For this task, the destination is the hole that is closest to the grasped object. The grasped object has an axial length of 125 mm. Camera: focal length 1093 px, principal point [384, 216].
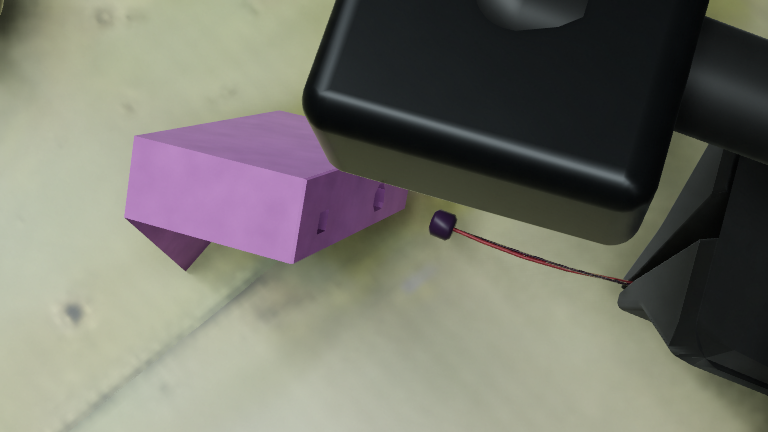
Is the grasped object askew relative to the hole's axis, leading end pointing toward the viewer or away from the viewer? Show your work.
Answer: If it were straight, the grasped object would be seen about 76° from end-on
It's seen about 85° from end-on
Its rear end leans 85 - 76 = 9° away from the viewer, so its leading end points toward the viewer
Answer: toward
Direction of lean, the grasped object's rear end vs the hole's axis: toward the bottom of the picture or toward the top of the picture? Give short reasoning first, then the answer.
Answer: Leading end at [431, 221]
30 mm back along its center line: [557, 267]
If it were straight, that would be at [560, 254]
The difference has a component of 13.4 px toward the bottom of the picture
At about 4.52 px/mm, that's 13.4 / 4.52 = 3.0 mm
Its rear end leans asin(3.0 / 30) = 6° that way, so its leading end points toward the top of the picture
Answer: down
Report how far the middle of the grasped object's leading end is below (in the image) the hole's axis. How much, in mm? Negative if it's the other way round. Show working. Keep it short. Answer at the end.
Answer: Leading end at [431, 221], hole at [379, 197]
Gap along the axis ≈ 13.9 mm
Pushed straight in, it lands at [375, 206]
Its miss has a component of 10.6 px toward the bottom of the picture
Scale that way ≈ 4.32 px/mm
Offset = 10.6 / 4.32 = 2.5 mm
Answer: 2.5
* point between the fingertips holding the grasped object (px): [643, 301]
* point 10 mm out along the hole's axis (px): [420, 207]
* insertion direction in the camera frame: [-0.93, -0.24, 0.29]
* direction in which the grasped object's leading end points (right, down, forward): [-0.93, -0.34, 0.13]
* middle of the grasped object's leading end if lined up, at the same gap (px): [435, 211]
